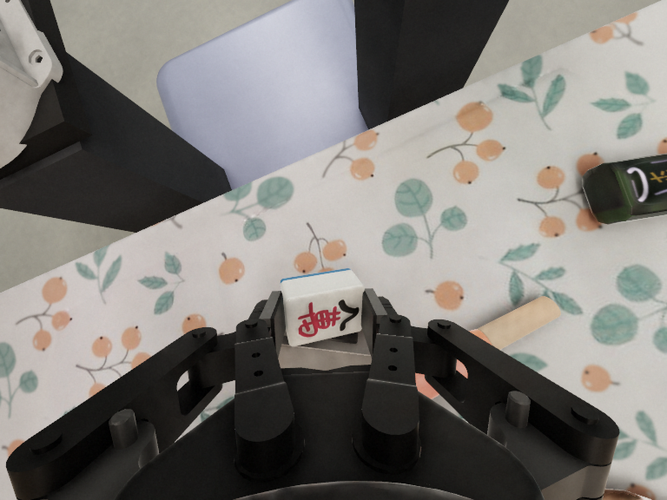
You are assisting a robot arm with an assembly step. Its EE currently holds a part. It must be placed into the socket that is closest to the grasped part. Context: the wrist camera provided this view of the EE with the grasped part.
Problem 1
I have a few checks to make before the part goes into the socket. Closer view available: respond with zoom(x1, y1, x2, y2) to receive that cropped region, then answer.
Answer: zoom(250, 250, 390, 390)
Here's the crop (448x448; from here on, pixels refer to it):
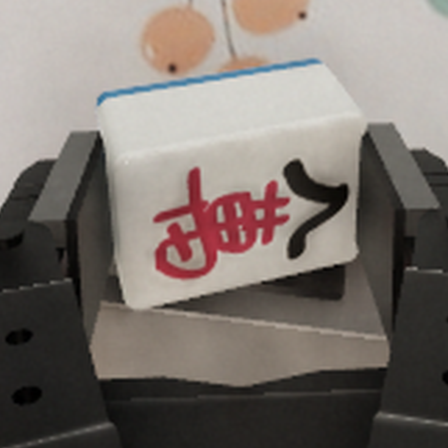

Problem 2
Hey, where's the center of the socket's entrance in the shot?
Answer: (230, 244)

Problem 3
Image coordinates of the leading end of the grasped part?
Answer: (231, 248)

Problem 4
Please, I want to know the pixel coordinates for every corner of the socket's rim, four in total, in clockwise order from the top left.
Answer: (133, 195), (350, 218), (343, 302), (98, 272)

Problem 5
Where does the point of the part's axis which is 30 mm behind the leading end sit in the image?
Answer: (229, 112)

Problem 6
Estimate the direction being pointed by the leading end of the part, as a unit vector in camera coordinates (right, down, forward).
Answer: [0.00, 0.90, 0.43]

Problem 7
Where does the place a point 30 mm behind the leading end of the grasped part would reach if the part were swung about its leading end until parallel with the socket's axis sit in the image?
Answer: (232, 111)

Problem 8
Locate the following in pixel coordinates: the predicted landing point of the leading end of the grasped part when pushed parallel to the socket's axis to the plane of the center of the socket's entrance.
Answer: (231, 254)

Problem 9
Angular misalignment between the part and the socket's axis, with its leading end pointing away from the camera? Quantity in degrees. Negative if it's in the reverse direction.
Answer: 1

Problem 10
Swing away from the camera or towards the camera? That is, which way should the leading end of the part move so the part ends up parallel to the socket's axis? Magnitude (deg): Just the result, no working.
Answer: Towards, 1 deg

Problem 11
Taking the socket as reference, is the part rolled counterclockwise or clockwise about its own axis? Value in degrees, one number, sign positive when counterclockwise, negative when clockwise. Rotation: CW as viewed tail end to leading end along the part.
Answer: 26

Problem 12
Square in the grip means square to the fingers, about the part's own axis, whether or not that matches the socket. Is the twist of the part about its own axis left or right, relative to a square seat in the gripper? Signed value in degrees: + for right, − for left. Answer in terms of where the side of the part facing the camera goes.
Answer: 15

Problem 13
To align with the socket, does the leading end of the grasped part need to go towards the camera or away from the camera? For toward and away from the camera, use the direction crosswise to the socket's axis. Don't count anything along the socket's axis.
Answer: Away

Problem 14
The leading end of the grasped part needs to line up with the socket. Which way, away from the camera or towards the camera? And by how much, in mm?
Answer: Away, 2.7 mm

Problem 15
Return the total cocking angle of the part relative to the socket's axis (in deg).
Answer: 1 deg
